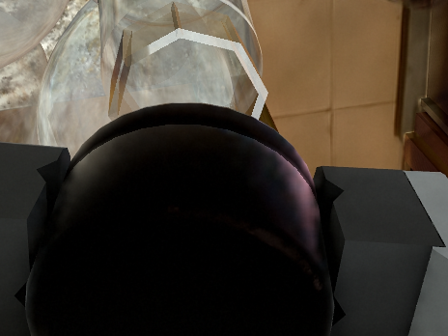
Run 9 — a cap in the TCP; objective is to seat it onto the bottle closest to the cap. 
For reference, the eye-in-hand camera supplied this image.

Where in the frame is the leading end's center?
(190, 207)
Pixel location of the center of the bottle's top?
(188, 104)
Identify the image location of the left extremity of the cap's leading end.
(66, 216)
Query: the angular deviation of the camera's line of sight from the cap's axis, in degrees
42°
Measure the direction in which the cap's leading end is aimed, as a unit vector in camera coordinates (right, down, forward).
[0.00, -0.53, 0.85]
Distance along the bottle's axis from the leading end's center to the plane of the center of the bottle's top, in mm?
23.9 mm
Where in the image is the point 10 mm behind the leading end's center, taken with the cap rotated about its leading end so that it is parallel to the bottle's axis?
(198, 263)
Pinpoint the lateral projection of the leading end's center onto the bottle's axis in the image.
(205, 192)
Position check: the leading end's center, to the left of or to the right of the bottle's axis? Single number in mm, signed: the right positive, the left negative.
-2.1
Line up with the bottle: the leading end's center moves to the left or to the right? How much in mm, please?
Right, 2.1 mm
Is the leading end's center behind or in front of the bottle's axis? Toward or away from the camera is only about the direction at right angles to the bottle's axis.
Behind
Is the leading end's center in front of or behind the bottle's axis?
Behind
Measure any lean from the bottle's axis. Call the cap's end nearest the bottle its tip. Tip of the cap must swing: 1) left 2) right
1
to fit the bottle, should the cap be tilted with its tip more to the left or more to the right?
left
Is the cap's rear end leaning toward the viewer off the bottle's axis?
No
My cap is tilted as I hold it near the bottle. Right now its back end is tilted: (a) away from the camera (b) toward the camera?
a
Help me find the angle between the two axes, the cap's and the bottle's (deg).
10°
